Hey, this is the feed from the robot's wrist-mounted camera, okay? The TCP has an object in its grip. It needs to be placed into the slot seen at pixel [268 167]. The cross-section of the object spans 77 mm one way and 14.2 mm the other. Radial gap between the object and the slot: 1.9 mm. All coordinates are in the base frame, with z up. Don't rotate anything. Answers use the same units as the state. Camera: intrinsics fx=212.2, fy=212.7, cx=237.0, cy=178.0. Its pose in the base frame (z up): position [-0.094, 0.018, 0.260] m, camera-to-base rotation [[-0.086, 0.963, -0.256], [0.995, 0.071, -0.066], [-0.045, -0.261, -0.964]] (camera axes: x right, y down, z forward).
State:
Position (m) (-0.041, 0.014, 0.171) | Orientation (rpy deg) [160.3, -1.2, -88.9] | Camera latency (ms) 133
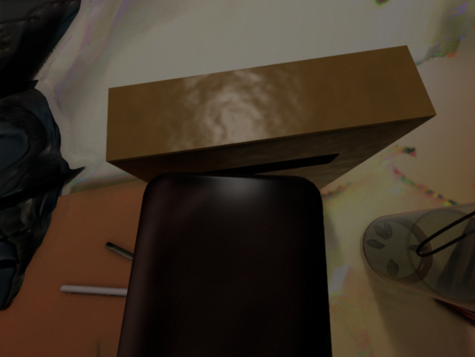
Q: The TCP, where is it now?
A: (-0.041, 0.014, 0.171)
